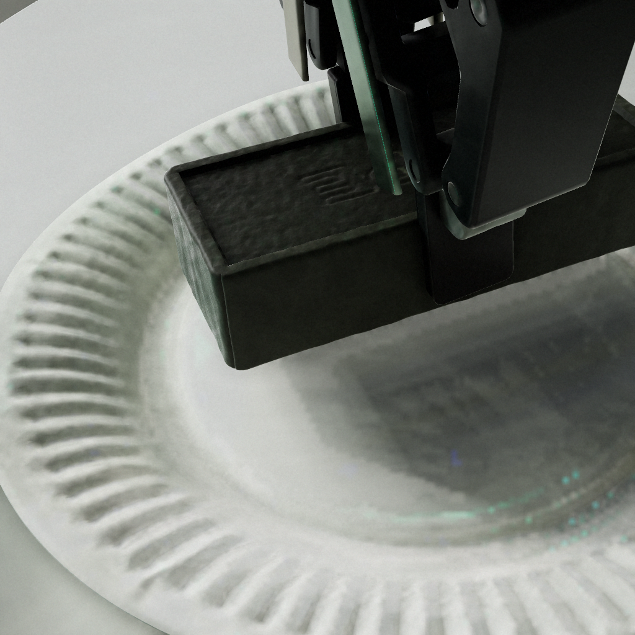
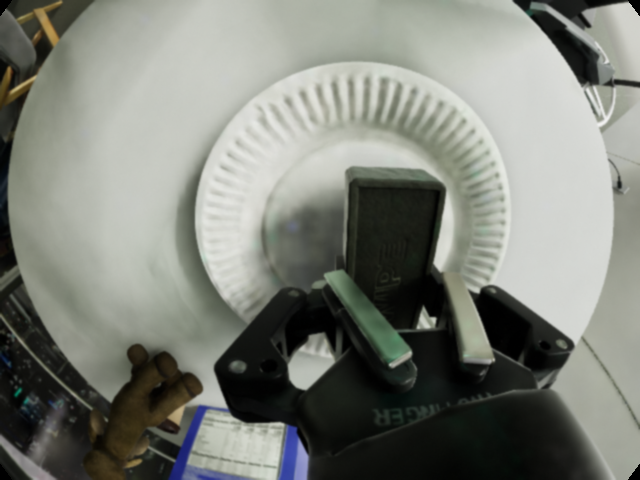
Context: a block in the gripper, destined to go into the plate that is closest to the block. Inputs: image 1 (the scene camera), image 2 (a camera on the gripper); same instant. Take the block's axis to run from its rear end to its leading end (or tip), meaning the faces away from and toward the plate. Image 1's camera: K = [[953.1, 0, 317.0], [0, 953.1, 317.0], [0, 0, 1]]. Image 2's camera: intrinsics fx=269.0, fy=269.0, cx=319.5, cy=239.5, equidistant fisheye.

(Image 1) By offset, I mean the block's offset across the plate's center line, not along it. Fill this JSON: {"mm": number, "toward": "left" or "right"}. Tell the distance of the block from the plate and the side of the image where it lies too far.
{"mm": 3.9, "toward": "right"}

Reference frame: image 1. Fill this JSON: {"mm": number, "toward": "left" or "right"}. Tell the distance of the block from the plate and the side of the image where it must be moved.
{"mm": 3.9, "toward": "left"}

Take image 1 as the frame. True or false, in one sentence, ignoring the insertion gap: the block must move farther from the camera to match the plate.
False, it must not move farther from the camera.
